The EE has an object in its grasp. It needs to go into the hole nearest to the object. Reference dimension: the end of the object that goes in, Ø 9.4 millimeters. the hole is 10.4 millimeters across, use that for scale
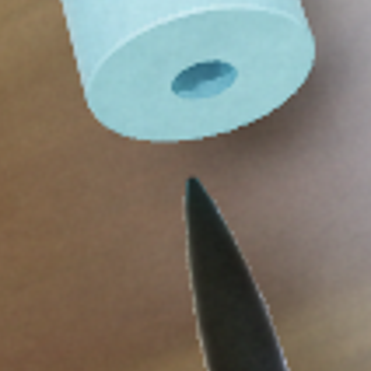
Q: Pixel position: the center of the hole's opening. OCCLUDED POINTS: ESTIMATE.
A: (204, 80)

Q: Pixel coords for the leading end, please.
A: (191, 178)

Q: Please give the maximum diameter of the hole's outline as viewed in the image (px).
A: 68

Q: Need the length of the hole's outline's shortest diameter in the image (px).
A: 36

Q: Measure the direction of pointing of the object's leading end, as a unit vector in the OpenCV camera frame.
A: [-0.31, -0.78, 0.54]

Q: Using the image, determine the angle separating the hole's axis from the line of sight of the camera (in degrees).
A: 58.6

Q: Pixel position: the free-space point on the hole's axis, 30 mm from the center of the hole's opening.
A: (256, 253)

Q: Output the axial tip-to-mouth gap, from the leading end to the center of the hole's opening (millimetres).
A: 17.6

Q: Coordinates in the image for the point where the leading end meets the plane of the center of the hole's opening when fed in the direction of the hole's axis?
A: (162, 76)

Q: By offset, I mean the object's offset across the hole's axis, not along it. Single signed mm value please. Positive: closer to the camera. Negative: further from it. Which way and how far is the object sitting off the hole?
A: 4.2

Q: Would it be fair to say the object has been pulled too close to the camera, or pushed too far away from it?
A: pulled

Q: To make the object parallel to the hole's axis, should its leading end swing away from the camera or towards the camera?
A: towards

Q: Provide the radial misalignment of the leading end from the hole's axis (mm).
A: 7.2
